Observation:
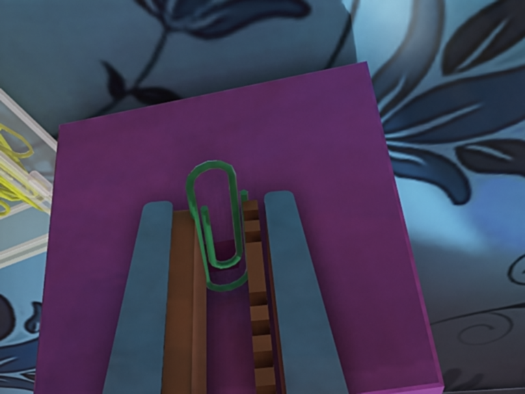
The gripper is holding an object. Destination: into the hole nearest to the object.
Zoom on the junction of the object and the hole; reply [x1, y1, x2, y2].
[90, 150, 330, 390]
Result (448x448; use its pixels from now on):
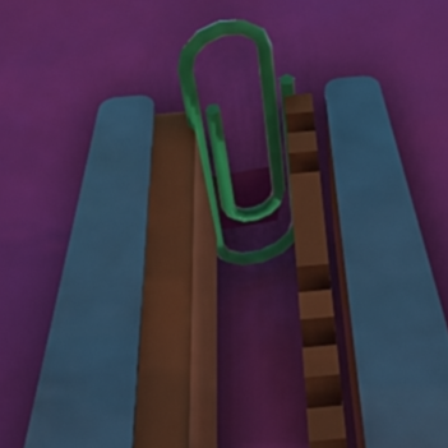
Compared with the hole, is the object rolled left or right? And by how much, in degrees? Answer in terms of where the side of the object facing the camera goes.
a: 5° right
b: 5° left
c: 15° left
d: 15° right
d
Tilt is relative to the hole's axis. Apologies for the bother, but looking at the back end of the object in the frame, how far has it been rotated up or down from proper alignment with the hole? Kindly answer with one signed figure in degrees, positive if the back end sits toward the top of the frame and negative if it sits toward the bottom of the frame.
+13°
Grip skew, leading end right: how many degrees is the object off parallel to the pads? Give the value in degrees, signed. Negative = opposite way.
-1
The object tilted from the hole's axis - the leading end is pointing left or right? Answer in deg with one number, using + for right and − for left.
-9
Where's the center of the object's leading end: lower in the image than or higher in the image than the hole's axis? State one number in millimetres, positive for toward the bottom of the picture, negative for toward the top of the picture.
6
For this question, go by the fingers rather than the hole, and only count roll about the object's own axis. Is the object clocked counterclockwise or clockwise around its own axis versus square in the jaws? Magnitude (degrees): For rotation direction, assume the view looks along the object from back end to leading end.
14° counterclockwise
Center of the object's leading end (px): (261, 259)
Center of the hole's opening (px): (215, 202)
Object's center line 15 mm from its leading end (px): (247, 152)
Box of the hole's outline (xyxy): [149, 164, 284, 241]
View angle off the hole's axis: 28°
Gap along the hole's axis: 1 mm
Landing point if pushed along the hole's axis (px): (264, 264)
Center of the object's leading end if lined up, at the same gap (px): (211, 198)
